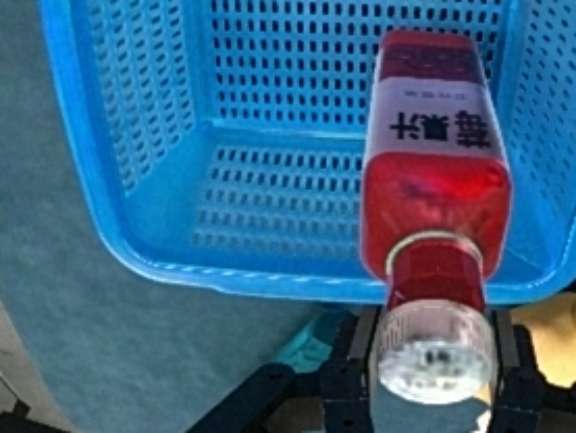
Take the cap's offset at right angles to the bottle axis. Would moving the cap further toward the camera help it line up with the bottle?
Yes
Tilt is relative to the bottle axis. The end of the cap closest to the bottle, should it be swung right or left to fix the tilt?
It should be swung left.
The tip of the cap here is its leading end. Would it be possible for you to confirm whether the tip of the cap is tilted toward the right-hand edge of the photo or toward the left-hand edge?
It is tilted toward the right-hand edge.
